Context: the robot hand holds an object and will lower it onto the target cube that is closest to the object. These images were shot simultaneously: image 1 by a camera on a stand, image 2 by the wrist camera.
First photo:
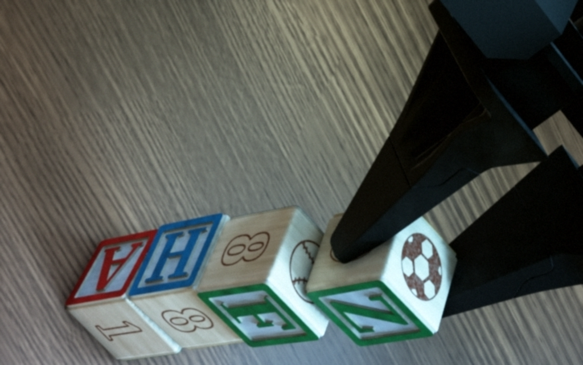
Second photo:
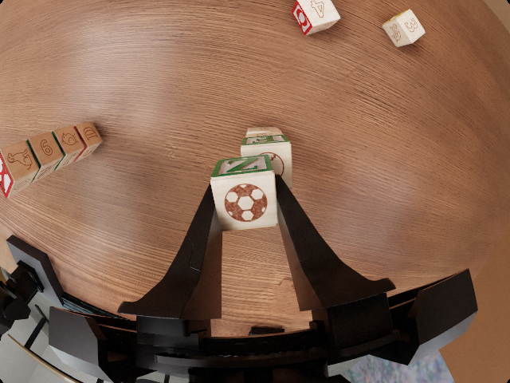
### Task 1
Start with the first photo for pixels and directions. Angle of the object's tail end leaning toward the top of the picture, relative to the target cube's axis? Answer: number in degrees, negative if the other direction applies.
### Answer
1
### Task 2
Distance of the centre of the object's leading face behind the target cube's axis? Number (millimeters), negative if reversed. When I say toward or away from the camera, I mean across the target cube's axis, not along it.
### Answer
14.0
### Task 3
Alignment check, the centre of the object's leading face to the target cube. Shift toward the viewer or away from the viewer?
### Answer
Toward
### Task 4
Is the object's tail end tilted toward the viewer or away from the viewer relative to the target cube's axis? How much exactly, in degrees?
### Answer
0 deg
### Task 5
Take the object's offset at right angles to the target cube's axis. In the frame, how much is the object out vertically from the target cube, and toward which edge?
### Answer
4.4 mm, toward the bottom edge
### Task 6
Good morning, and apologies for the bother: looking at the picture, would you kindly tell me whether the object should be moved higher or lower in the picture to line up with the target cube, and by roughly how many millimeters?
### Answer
Higher, by 4.4 mm
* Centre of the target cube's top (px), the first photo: [310, 271]
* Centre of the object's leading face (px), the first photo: [344, 281]
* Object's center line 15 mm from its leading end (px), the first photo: [382, 274]
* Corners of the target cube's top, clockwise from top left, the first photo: [297, 202], [353, 262], [324, 340], [265, 282]
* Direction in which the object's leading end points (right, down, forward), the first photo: [-0.75, 0.18, 0.63]
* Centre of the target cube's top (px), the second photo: [267, 168]
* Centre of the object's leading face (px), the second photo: [246, 180]
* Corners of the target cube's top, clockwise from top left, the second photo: [239, 145], [291, 141], [293, 189], [245, 193]
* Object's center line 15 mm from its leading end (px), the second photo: [246, 190]
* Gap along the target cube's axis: 0.9 mm
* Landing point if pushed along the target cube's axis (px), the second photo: [246, 180]
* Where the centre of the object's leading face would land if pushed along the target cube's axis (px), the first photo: [341, 281]
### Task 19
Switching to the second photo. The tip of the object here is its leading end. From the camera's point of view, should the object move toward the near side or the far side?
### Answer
Toward the near side.
